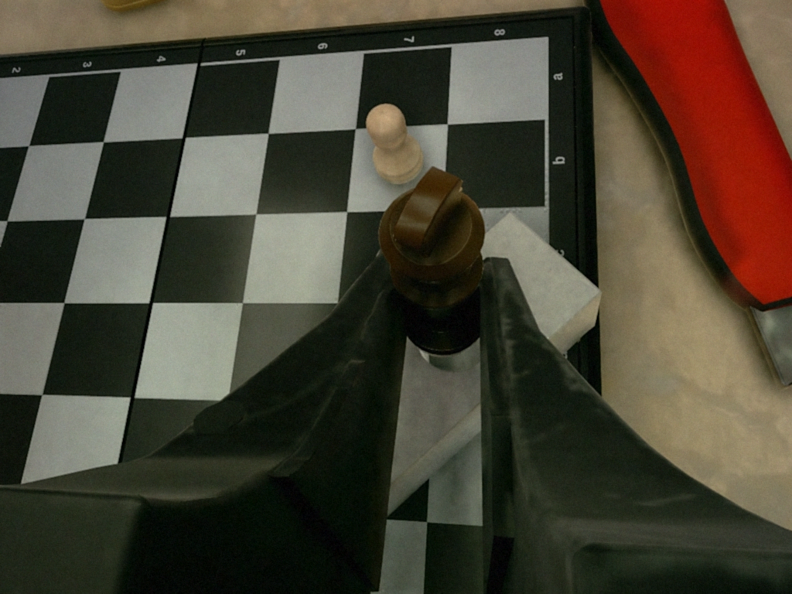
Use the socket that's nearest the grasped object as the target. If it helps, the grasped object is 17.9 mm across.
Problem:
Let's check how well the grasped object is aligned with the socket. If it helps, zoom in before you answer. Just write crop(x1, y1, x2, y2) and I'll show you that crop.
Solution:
crop(180, 110, 560, 490)
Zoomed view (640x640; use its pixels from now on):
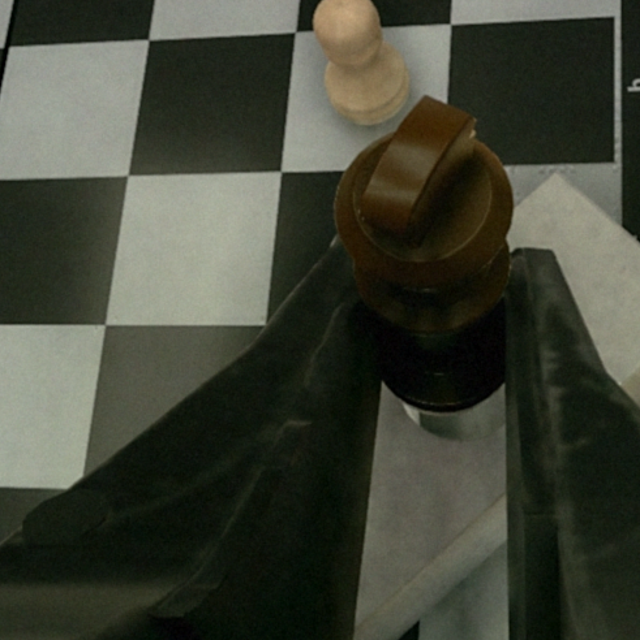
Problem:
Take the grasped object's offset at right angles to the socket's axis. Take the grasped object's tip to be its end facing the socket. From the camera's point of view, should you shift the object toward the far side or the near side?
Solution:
The far side
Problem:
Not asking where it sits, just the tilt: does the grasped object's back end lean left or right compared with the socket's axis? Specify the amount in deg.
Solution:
right, 4.6°
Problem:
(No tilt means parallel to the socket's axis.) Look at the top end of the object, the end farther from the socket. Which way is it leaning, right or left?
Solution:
Right
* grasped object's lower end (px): (444, 353)
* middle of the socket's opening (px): (461, 376)
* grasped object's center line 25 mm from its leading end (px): (434, 280)
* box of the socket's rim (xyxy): [397, 316, 526, 439]
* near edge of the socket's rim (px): (485, 435)
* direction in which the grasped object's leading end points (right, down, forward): [0.11, 0.35, 0.93]
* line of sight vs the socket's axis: 18.4°
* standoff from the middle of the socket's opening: 26.9 mm
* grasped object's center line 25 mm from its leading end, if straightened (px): (415, 281)
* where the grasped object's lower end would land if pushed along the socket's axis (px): (467, 409)
